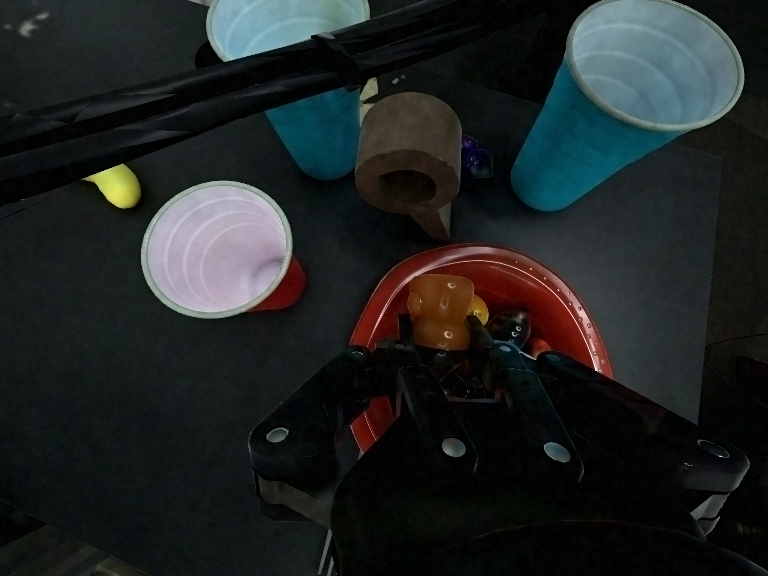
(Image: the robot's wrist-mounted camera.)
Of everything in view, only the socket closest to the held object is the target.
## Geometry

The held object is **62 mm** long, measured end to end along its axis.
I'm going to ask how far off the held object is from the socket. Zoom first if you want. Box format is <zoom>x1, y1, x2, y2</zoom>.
<zoom>280, 120, 620, 460</zoom>
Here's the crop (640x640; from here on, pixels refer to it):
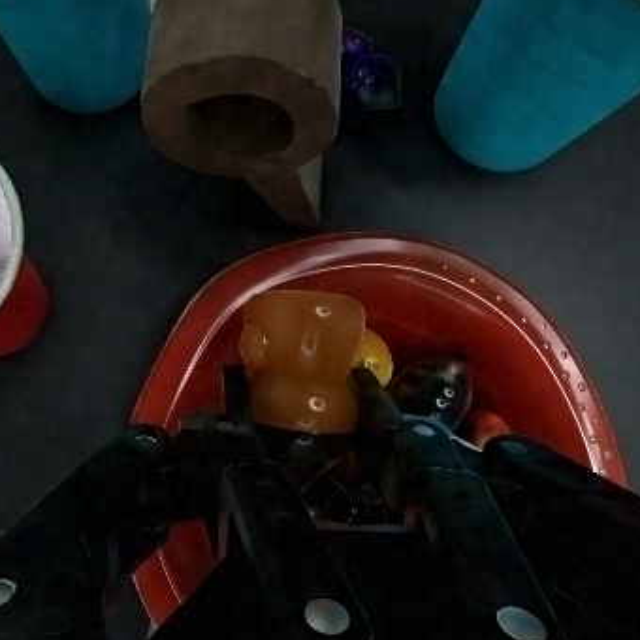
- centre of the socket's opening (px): x=237, y=128
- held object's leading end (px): x=302, y=292
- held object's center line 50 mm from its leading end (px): x=293, y=455
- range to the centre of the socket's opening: 19.2 cm
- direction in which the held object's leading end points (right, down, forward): [0.06, -1.00, 0.03]
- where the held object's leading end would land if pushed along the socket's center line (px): x=309, y=128

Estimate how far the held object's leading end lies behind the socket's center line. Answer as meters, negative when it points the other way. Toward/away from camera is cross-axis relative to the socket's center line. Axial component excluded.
-0.001

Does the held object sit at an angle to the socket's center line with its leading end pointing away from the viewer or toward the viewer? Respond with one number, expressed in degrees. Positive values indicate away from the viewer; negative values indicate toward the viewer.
-12

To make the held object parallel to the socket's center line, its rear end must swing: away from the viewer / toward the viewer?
toward

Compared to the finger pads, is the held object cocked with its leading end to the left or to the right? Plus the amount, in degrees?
right, 2°

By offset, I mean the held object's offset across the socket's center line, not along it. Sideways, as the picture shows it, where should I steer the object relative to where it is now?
Further left

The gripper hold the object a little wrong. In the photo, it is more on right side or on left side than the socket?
Right side
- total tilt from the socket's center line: 12°
